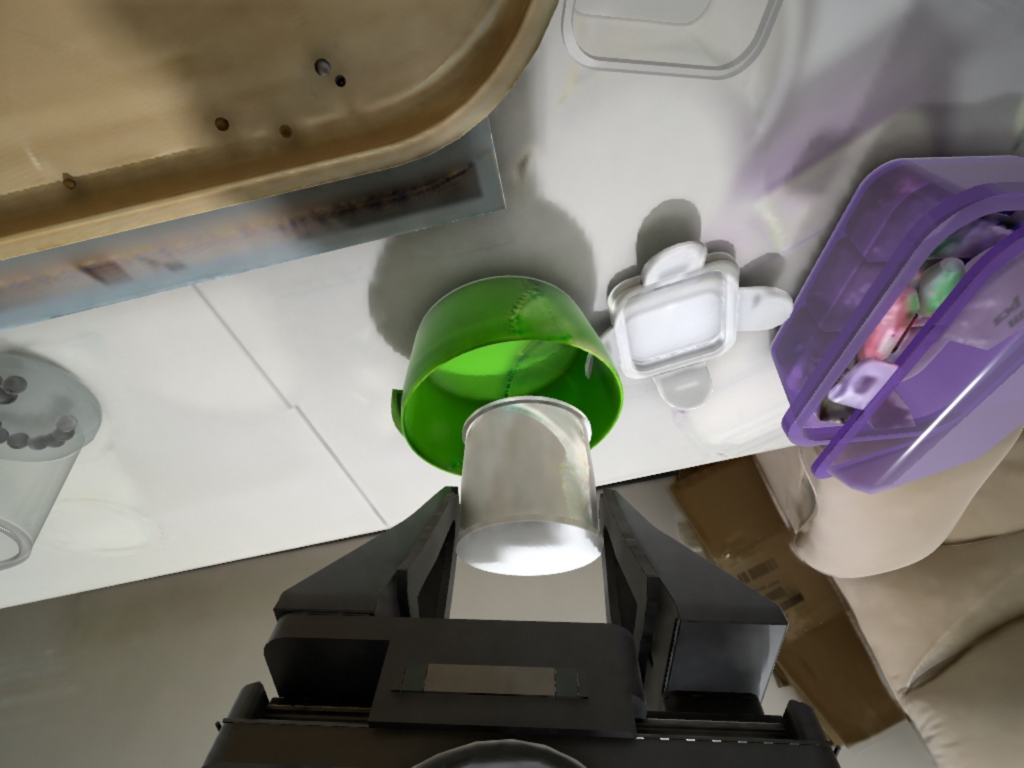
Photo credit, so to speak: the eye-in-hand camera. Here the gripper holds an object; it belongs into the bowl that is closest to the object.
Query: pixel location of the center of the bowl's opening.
[514, 419]
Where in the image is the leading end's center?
[526, 433]
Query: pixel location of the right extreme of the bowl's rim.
[620, 400]
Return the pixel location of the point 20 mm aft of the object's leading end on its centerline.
[527, 480]
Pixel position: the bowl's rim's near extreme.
[499, 342]
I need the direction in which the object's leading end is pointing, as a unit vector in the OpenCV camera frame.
[0.00, -0.79, 0.62]
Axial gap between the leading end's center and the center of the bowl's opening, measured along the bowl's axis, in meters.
0.025 m
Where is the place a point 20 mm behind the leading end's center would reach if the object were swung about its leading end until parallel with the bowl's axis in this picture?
[534, 478]
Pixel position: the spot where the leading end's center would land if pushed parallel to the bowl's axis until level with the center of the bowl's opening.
[517, 384]
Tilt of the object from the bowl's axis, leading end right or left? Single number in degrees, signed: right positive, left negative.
+8
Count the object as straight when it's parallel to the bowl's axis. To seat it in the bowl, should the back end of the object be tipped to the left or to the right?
right
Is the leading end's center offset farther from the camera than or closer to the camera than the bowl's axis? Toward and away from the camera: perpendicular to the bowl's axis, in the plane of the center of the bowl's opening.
closer
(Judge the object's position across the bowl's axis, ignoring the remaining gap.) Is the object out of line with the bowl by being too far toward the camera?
Yes
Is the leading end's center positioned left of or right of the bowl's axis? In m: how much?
0.004 m right
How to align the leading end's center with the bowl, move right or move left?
left
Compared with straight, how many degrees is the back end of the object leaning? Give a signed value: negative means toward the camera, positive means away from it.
+3°
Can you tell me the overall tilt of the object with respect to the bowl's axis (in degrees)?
8
